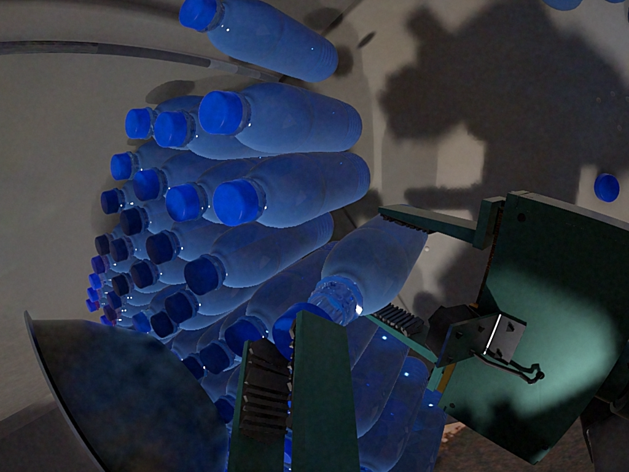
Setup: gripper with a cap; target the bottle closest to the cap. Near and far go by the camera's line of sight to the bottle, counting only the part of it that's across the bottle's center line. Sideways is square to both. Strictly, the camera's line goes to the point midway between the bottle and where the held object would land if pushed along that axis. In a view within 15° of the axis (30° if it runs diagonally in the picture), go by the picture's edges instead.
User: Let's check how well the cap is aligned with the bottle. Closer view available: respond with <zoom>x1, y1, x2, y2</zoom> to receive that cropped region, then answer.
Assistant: <zoom>280, 260, 390, 370</zoom>
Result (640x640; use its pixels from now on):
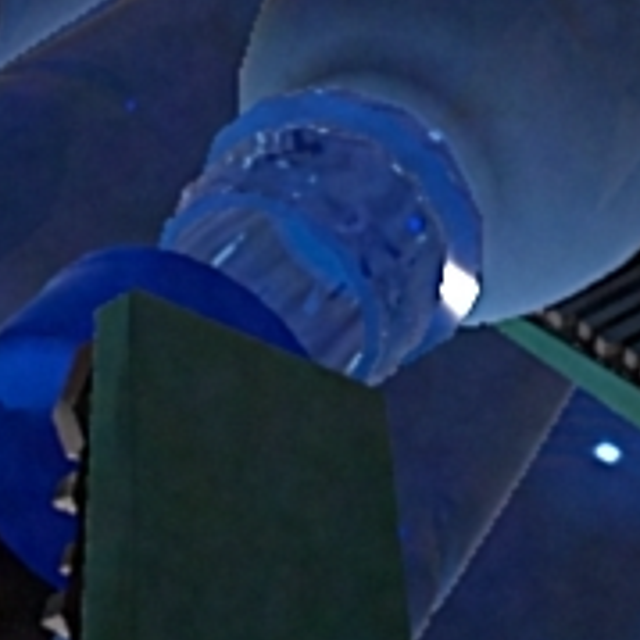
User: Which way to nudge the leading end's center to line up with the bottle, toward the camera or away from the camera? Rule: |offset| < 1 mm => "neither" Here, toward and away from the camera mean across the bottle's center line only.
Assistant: away
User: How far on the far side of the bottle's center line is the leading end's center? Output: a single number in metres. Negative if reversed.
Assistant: -0.004
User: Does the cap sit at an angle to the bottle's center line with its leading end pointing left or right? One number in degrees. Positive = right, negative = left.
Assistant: 0.0
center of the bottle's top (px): [262, 306]
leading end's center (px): [178, 399]
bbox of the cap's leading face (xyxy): [35, 246, 335, 541]
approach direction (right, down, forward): [0.49, -0.26, 0.84]
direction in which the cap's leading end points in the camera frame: [0.49, -0.27, 0.83]
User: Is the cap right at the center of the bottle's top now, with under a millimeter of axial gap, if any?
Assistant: no
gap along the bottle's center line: 0.020 m
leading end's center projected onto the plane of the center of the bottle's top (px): [286, 290]
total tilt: 0.7 deg
